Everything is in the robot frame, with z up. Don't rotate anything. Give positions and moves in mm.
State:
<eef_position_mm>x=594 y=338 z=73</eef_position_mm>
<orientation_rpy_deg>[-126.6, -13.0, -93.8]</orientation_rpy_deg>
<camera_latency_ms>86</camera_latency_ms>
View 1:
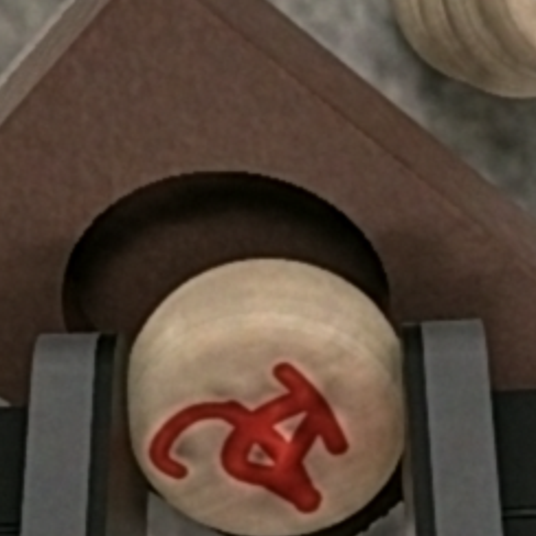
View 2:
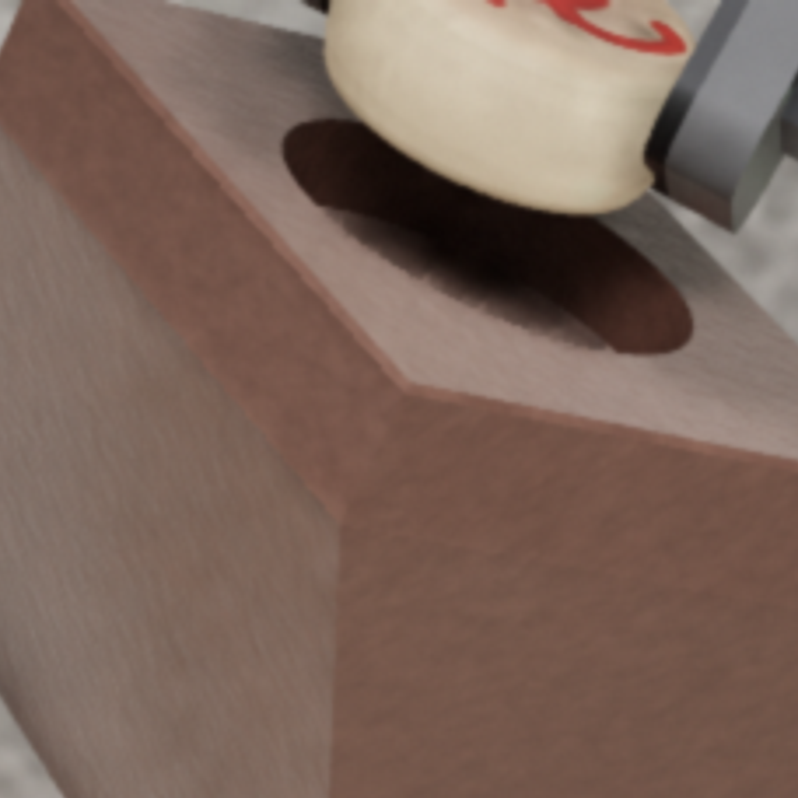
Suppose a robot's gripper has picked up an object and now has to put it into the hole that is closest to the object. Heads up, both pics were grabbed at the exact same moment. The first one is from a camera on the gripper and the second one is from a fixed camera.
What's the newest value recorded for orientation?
[-126.6, -13.0, -93.8]

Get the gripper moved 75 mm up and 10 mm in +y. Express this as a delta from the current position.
x=0 y=10 z=75
